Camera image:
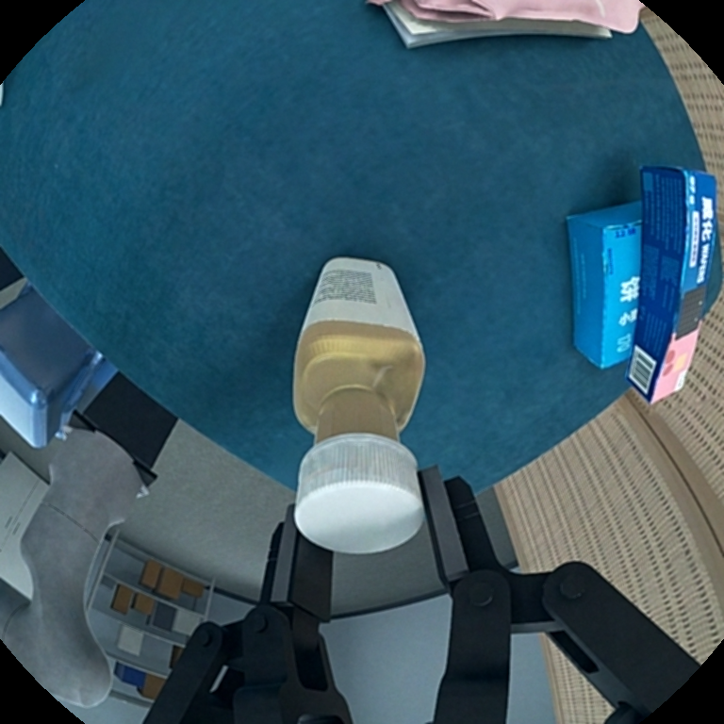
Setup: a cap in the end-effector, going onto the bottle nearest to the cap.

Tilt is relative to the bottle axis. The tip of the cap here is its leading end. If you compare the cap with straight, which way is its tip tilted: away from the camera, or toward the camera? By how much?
Away from the camera, 7 degrees
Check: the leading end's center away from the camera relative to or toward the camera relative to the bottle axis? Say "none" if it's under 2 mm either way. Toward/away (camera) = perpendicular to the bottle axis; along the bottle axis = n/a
toward
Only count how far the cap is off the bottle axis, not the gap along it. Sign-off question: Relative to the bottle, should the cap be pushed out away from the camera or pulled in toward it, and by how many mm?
Out away from the camera, 6.0 mm
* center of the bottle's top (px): (357,461)
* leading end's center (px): (358,477)
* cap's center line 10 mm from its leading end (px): (359,502)
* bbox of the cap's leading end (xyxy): [299, 432, 417, 512]
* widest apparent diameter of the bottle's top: 89 px
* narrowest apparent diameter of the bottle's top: 56 px
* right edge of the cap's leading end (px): (418,475)
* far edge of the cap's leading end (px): (359,512)
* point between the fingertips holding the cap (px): (371,516)
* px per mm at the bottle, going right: 2.8
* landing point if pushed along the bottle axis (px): (358,450)
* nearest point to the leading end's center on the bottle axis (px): (357,488)
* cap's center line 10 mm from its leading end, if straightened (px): (359,504)
